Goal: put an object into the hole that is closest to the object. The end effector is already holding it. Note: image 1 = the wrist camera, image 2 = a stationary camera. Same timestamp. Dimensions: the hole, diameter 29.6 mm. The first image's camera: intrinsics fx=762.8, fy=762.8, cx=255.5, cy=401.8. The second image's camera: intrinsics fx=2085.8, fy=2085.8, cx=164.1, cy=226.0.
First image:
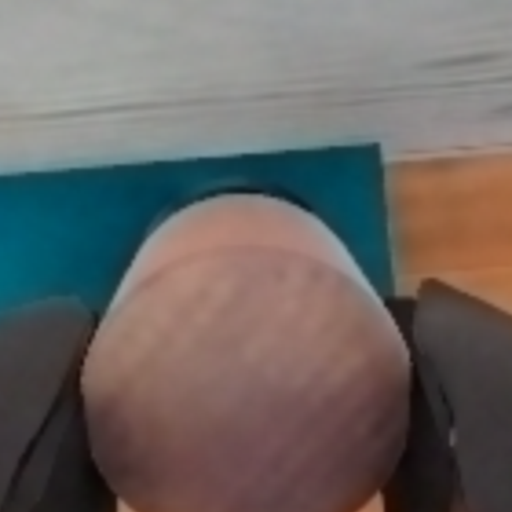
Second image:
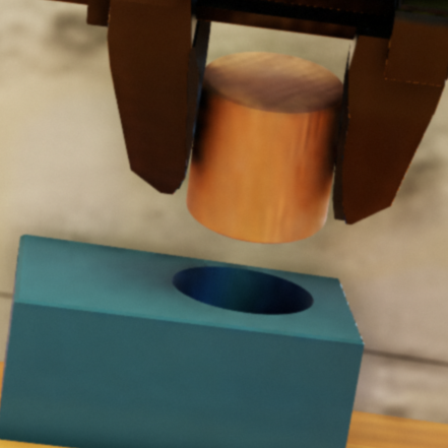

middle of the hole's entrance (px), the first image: (238, 284)
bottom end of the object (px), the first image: (243, 315)
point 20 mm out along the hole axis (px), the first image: (242, 292)
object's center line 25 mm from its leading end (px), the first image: (247, 396)
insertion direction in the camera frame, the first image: [-0.05, -0.19, 0.98]
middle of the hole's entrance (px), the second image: (242, 289)
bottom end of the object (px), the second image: (256, 210)
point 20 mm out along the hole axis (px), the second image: (257, 197)
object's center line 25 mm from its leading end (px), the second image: (271, 99)
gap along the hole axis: 18.0 mm
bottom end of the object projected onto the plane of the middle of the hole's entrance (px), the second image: (242, 294)
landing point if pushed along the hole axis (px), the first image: (239, 305)
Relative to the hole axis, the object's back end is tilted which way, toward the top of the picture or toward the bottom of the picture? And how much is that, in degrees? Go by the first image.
down, 12 deg
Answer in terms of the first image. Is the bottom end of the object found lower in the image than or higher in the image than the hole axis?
lower
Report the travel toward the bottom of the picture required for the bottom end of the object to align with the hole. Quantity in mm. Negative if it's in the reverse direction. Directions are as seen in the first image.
-2.9
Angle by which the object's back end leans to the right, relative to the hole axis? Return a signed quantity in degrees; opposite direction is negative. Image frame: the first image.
-1
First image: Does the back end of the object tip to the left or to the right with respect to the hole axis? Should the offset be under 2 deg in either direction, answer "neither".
neither
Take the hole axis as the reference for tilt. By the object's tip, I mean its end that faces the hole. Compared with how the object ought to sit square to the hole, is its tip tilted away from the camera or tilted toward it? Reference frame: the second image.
Away from the camera
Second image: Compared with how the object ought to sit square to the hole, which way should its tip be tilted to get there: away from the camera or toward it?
Toward it
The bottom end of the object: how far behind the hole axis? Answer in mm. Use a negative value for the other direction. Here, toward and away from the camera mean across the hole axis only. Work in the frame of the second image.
-2.9
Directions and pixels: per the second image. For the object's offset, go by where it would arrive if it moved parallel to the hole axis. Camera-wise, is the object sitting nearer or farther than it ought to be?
nearer
